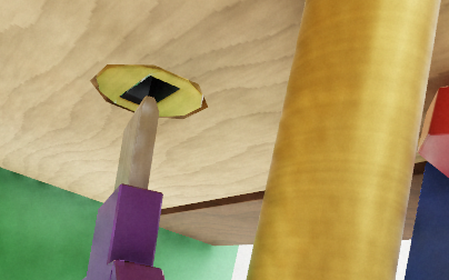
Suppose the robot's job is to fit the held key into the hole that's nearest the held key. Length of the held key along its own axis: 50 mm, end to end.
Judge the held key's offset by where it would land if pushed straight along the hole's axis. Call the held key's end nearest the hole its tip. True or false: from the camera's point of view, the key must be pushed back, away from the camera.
True

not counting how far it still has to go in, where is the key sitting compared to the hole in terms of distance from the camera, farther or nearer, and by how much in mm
nearer, 8.4 mm

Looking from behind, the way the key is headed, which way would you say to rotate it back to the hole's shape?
Clockwise.

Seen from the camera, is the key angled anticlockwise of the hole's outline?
Yes

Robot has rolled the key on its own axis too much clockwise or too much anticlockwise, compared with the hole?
anticlockwise

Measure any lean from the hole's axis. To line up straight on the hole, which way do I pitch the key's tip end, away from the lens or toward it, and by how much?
Toward the lens, 6°

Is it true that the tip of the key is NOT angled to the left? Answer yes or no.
no

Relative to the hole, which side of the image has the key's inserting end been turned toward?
Left
